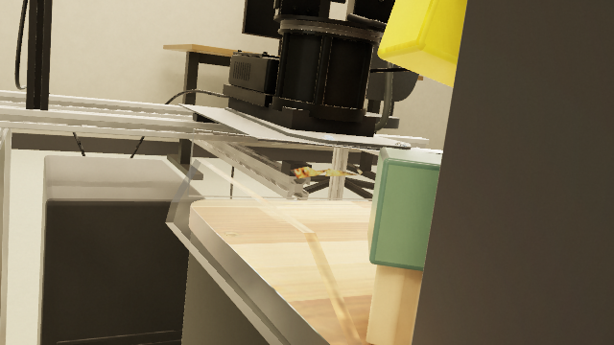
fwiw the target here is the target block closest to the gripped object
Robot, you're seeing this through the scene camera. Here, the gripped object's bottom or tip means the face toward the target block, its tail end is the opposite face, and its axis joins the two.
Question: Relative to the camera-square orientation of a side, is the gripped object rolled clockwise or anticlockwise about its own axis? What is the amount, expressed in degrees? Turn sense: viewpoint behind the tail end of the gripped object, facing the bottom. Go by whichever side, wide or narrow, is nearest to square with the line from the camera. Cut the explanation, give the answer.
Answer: 31° anticlockwise

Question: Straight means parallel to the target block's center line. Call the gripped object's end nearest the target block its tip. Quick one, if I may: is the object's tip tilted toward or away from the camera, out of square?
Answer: Toward

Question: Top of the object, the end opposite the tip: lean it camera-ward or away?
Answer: Camera-ward

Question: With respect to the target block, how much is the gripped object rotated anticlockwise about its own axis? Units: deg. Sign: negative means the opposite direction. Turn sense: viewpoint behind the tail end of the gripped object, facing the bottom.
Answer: 19

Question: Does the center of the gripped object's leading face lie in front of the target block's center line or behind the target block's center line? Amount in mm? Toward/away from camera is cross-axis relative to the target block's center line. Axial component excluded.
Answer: Can't tell exactly from this view: probably between 6 mm in front and 5 mm behind. A closer look or another angle would help.

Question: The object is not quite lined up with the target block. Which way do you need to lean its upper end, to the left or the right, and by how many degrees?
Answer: To the left, 10°

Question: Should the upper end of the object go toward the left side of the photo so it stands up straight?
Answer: Yes

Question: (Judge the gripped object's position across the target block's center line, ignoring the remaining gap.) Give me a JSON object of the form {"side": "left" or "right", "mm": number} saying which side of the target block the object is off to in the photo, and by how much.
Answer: {"side": "right", "mm": 12}

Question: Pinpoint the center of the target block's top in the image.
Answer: [433, 157]

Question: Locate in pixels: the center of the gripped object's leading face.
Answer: [490, 92]

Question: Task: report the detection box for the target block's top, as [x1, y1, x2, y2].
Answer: [380, 145, 498, 172]

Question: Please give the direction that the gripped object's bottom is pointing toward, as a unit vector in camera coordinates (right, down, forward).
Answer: [-0.32, 0.95, 0.04]

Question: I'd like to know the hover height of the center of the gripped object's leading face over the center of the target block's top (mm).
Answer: 20

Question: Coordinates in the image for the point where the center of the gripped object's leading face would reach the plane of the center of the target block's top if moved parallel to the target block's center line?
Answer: [477, 164]
